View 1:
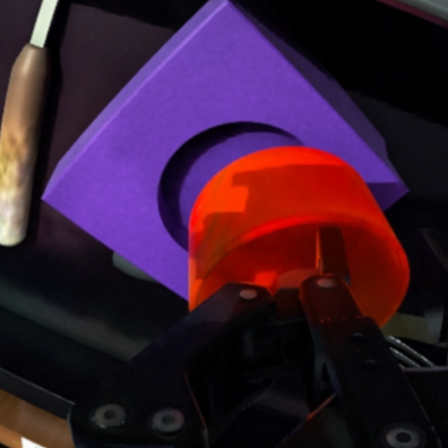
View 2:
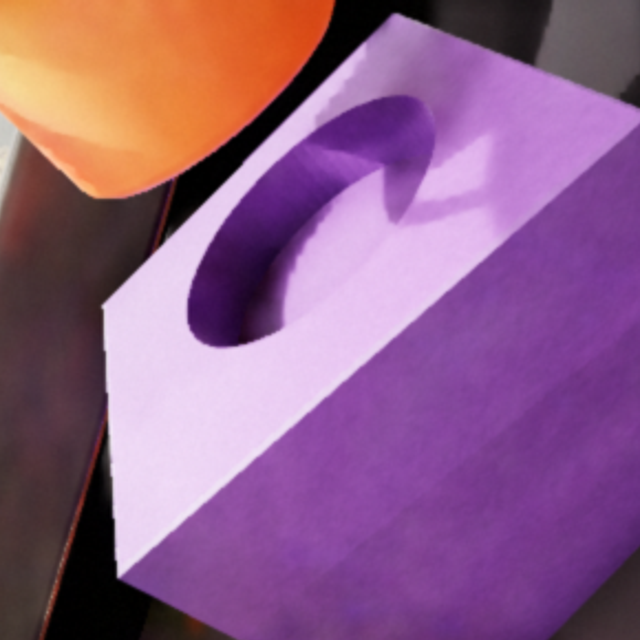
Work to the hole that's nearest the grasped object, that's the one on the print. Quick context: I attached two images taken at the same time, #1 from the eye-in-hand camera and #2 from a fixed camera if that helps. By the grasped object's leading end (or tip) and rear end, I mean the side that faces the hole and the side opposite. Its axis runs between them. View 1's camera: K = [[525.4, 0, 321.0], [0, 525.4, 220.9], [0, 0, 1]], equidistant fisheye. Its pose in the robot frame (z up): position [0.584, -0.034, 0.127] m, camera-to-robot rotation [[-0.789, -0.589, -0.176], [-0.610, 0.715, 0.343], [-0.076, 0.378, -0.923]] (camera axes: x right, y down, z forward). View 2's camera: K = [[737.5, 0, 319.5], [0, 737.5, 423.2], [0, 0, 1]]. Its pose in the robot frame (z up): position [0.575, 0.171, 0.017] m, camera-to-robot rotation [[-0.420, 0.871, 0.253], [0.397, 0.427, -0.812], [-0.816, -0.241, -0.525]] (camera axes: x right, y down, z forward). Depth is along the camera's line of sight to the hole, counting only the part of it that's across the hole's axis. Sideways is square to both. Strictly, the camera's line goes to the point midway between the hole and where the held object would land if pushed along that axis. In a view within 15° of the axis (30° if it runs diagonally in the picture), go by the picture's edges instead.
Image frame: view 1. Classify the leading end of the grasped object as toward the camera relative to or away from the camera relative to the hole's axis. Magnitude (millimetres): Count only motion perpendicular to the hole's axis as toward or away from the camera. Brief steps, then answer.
View 1: leading end at (280, 220), hole at (242, 199)
View 2: leading end at (206, 92), hole at (299, 217)
Let g be the gap along the axis, d the offset away from view 1's camera, and s the offset to the right in view 1
s ≈ 11.4 mm
In view 1 it looks 7.9 mm out along the axis: 0.53 g + 0.85 d - 0.05 s = 7.9
In view 2 it looks 27.2 mm out along the axis: 0.92 g - 0.25 d + 0.31 s = 27.2
Solving: g = 24.3 mm, d = -5.2 mm
Final answer: 5.2 mm toward
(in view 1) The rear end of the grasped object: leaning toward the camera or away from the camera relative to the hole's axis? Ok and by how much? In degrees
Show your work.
If it were straight, the grasped object would be seen about 35° from end-on
It's seen about 42° from end-on
Its rear end leans 42 - 35 = 7° away from the camera, so its leading end points toward the camera
Final answer: 7° away
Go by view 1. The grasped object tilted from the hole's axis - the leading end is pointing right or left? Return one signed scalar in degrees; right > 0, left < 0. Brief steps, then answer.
Leading end at (280, 220)
20 mm back along its center line: (292, 266)
If it were straight, that would be at (290, 260)
The difference has a component of 1.5 px right
At about 3.56 px/mm, that's 1.5 / 3.56 = 0.4 mm
Its rear end leans asin(0.4 / 20) = 1° that way, so its leading end points left
Final answer: -1
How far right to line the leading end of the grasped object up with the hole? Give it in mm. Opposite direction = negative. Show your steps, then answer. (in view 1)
Leading end at (280, 220), hole at (242, 199)
Gap along the axis ≈ 24.4 mm
Pushed straight in, it lands at (271, 181)
Its miss has a component of 32.4 px right
Scale that way ≈ 2.85 px/mm
Offset = 32.4 / 2.85 = 11.4 mm
Final answer: -11.4
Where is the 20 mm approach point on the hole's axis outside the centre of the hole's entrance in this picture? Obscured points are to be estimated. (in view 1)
(246, 232)
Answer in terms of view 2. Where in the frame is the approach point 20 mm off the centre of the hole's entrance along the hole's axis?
(224, 137)
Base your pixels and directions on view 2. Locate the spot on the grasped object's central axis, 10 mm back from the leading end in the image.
(170, 43)
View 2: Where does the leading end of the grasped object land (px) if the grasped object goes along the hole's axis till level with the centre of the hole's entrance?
(293, 187)
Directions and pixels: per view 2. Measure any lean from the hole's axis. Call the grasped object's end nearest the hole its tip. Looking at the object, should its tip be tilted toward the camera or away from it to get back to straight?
toward
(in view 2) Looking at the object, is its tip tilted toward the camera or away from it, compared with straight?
away
